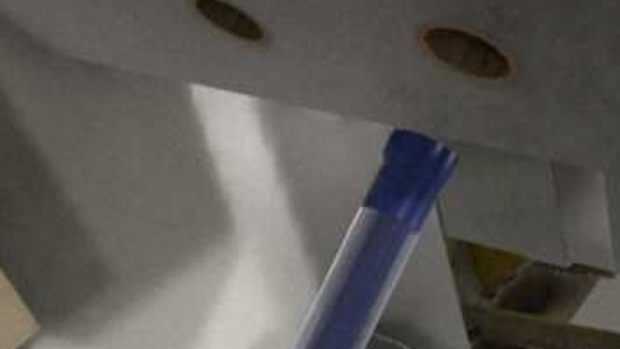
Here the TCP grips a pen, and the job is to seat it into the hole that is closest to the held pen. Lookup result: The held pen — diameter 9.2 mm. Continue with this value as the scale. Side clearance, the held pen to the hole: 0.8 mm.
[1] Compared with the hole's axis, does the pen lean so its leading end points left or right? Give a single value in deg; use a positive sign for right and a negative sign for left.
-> 0.1
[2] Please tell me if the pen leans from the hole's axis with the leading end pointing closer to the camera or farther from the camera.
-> closer
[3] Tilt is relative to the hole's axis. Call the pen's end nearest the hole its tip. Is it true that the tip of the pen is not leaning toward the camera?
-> No
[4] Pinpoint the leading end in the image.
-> (425, 145)
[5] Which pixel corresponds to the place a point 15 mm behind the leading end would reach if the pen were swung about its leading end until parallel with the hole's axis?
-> (372, 257)
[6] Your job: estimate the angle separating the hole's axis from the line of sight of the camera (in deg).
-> 67.1
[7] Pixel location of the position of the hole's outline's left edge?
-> (424, 34)
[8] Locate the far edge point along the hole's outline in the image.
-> (459, 70)
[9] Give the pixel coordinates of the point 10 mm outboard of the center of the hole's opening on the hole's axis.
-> (430, 130)
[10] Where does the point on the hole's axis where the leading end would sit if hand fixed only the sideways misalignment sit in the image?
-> (428, 133)
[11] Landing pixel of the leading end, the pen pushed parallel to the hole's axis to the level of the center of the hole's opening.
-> (462, 69)
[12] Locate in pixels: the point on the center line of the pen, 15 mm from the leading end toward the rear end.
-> (371, 258)
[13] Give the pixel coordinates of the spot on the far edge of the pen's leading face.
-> (422, 153)
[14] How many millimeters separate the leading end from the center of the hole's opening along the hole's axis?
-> 10.4 mm
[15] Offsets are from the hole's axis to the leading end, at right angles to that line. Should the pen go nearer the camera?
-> Yes
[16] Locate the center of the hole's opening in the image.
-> (466, 53)
